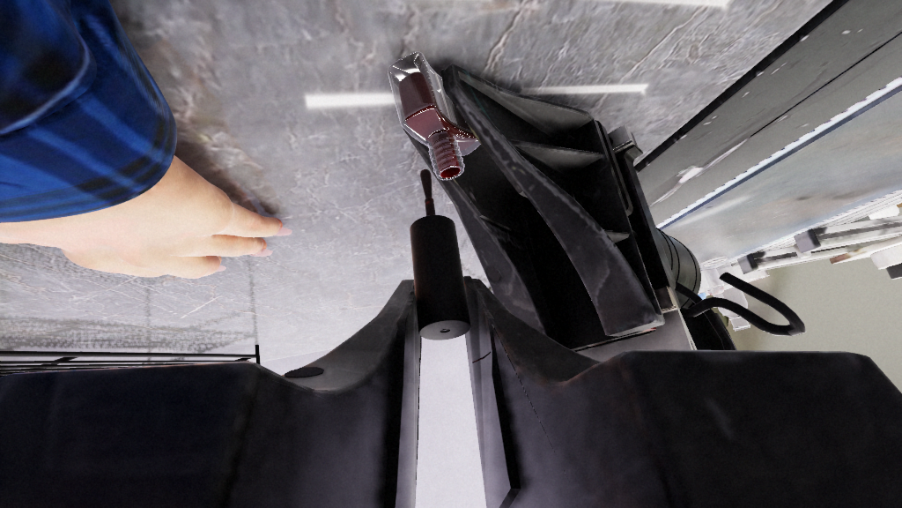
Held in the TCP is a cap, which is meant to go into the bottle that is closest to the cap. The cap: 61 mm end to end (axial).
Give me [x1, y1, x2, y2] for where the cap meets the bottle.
[360, 110, 500, 250]
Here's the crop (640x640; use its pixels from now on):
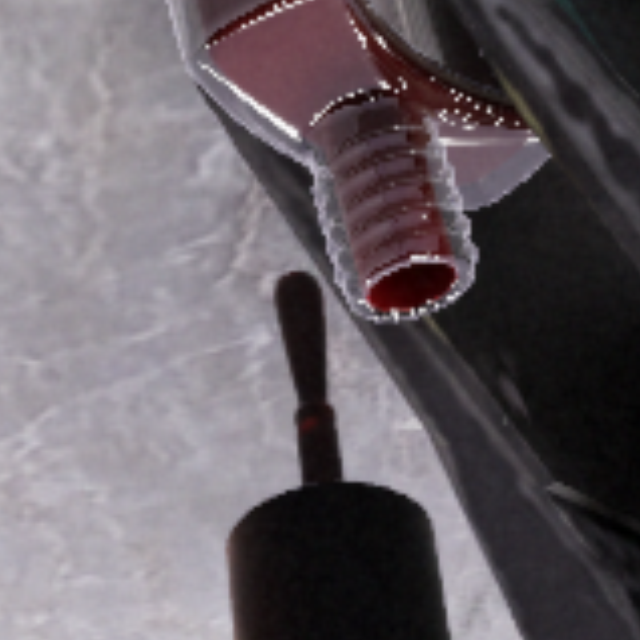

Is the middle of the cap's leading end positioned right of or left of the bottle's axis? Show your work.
Leading end at (296, 282), bottle at (412, 287)
Gap along the axis ≈ 1.3 mm
Pushed straight in, it lands at (293, 267)
Its miss has a component of 111.0 px left
Scale that way ≈ 12.45 px/mm
Offset = 111.0 / 12.45 = 8.9 mm
Answer: Left

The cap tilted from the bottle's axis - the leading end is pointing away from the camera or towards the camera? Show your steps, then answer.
If it were straight, the cap would be seen about 62° from end-on
It's seen about 48° from end-on
Its tail end leans 62 - 48 = 14° towards the camera, so its leading end points away from the camera
Answer: Away

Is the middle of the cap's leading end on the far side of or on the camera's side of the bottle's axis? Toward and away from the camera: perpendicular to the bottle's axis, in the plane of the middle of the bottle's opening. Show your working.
Leading end at (296, 282), bottle at (412, 287)
Gap along the axis ≈ 1.3 mm
Pushed straight in, it lands at (293, 267)
Its miss has a component of 46.8 px towards the camera
Scale that way ≈ 6.0 px/mm
Offset = 46.8 / 6.0 = 7.8 mm
Answer: Camera's side

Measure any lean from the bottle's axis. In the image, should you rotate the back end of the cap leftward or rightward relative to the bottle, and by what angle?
Rightward, 4°
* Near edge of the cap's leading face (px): (292, 265)
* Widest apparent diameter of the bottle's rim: 90 px
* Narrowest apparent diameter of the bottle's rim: 42 px
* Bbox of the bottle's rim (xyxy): [368, 263, 455, 309]
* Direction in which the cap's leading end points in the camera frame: [-0.12, -0.85, 0.52]
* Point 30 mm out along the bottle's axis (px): (495, 627)
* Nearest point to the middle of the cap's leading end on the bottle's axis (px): (415, 301)
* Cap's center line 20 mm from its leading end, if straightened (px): (349, 515)
